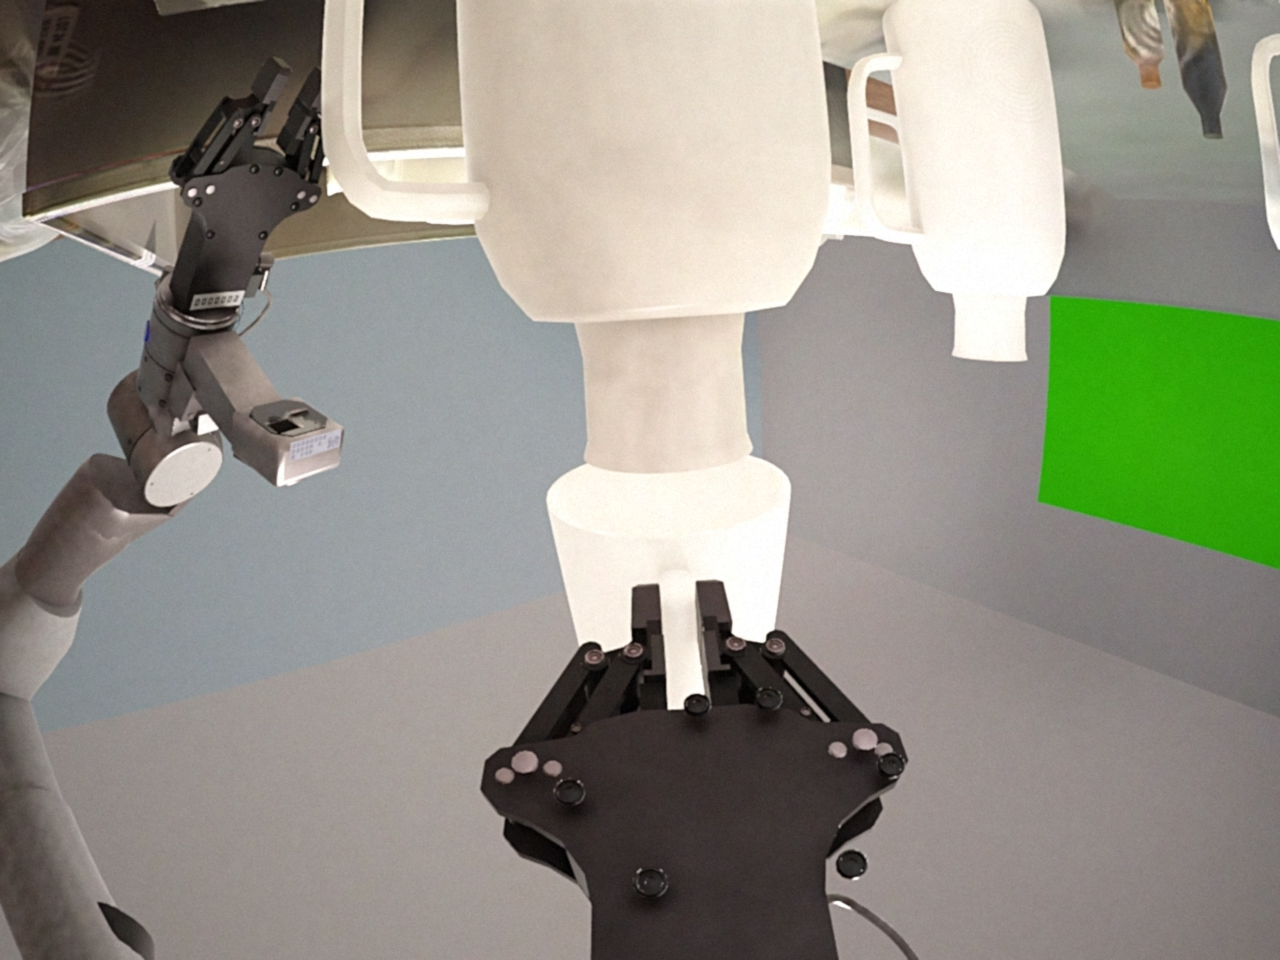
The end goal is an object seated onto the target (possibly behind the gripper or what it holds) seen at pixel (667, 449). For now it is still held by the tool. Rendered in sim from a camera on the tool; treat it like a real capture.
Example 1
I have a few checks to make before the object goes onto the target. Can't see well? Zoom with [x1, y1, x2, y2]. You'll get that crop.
[540, 330, 870, 660]
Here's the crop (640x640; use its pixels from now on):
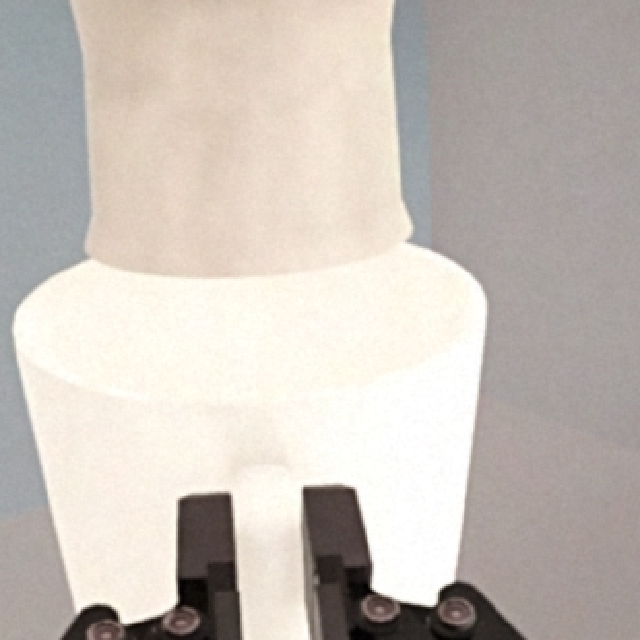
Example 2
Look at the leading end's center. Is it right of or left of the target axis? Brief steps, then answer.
Leading end at (248, 300), target at (248, 232)
Gap along the axis ≈ 13.7 mm
Pushed straight on, it lands at (244, 232)
Its miss has a component of 3.7 px left
Scale that way ≈ 5.27 px/mm
Offset = 3.7 / 5.27 = 0.7 mm
=> Left
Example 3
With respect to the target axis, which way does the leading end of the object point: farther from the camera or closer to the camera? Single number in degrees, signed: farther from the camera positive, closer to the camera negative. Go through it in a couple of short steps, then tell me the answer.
Leading end at (248, 300)
50 mm back along its center line: (260, 521)
If it were straight, that would be at (261, 529)
The difference has a component of 7.4 px farther from the camera
At about 2.24 px/mm, that's 7.4 / 2.24 = 3.3 mm
Its rear end leans asin(3.3 / 50) = 4° that way, so its leading end points closer to the camera
=> -4
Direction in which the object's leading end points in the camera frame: [-0.07, -0.93, -0.35]
